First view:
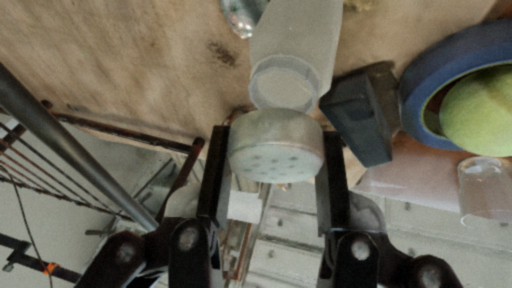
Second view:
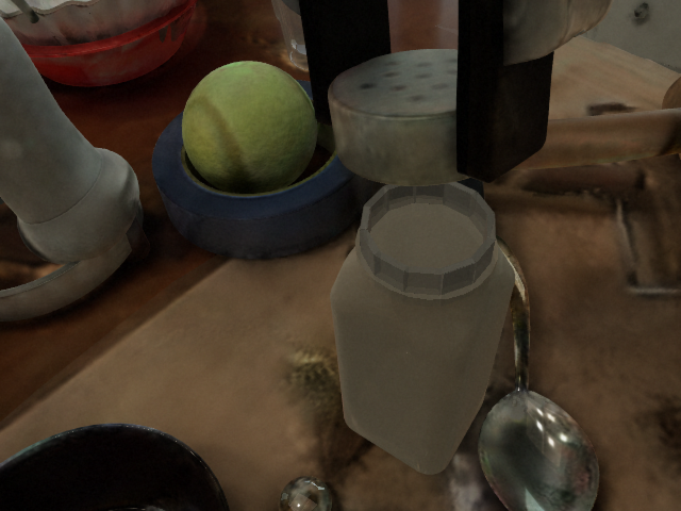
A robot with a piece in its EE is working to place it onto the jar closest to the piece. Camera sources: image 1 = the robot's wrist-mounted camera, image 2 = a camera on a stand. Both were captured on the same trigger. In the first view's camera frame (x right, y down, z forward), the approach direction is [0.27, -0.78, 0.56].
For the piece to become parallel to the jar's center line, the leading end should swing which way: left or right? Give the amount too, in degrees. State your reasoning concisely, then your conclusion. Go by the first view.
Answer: Leading end at (274, 135)
10 mm back along its center line: (274, 155)
If it were straight, that would be at (269, 153)
The difference has a component of 5.5 px right
At about 2.38 px/mm, that's 5.5 / 2.38 = 2.3 mm
Its tail end leans asin(2.3 / 10) = 13° that way, so its leading end points left
So: right, 13°
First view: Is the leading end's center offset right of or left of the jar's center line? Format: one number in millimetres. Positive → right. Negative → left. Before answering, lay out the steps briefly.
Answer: Leading end at (274, 135), jar at (281, 97)
Gap along the axis ≈ 24.7 mm
Pushed straight on, it lands at (286, 97)
Its miss has a component of 4.5 px right
Scale that way ≈ 2.0 px/mm
Offset = 4.5 / 2.0 = 2.2 mm
So: 2.2
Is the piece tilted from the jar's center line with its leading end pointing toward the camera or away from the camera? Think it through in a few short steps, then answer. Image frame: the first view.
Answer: If it were straight, the piece would be seen about 53° from end-on
It's seen about 58° from end-on
Its tail end leans 58 - 53 = 5° away from the camera, so its leading end points toward the camera
So: toward
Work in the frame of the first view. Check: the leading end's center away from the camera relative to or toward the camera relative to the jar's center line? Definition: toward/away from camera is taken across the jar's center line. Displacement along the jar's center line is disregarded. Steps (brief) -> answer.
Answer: The first view: leading end at (274, 135), jar at (281, 97)
The second view: leading end at (424, 143), jar at (427, 221)
Let g be the gap along the axis, d the offset away from the first view's camera, and s the offset to the right in the first view
s ≈ 2.2 mm
In the first view it looks 16.5 mm out along the axis: 0.69 g + 0.72 d - 0.01 s = 16.5
In the second view it looks -2.1 mm across the axis (right is positive): 0.71 d - 0.7 s = -2.1
Solving: g = 24.8 mm, d = -0.8 mm
So: toward
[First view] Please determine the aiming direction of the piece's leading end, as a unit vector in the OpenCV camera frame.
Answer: [0.06, -0.86, 0.50]
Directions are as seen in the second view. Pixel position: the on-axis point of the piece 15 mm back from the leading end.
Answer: (420, 82)
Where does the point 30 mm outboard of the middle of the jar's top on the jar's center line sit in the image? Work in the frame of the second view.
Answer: (434, 128)
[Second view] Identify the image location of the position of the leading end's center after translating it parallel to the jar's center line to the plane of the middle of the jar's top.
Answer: (420, 218)
